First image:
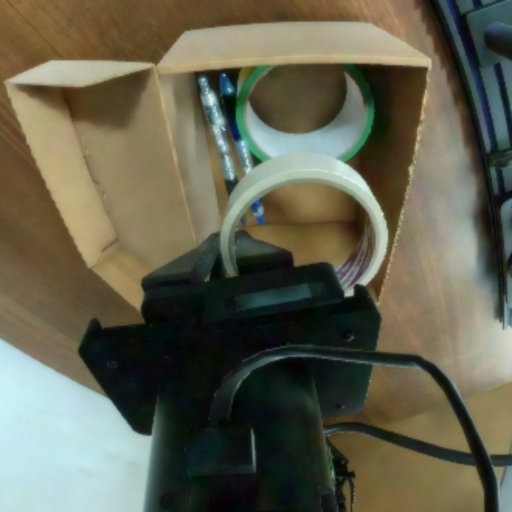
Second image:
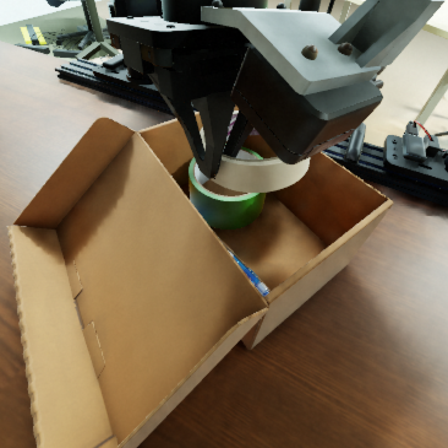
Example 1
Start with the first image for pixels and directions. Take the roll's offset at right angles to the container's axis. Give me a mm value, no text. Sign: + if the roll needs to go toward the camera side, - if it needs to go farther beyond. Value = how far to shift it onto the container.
2.0
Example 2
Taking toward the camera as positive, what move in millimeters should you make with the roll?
2.0 mm
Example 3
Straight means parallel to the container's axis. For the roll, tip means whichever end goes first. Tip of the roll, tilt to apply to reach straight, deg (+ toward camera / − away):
10°
